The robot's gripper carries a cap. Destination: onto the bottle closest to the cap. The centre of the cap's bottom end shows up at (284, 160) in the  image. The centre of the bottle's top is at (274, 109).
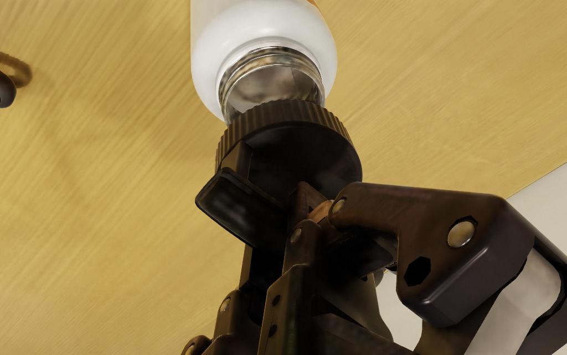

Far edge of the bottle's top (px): (282, 147)
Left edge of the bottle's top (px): (222, 120)
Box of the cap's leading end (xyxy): [215, 98, 351, 212]
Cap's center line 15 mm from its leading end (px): (287, 178)
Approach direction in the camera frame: [-0.14, -0.72, 0.68]
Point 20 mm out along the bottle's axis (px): (279, 132)
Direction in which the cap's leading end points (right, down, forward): [-0.11, -0.59, 0.80]
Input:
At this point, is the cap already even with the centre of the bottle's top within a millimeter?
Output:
No
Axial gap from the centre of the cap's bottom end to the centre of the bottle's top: 41 mm
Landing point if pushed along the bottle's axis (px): (274, 109)
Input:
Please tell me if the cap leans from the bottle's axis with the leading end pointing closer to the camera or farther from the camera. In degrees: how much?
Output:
11° farther
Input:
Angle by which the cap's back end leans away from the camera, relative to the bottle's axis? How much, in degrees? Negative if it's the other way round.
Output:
-11
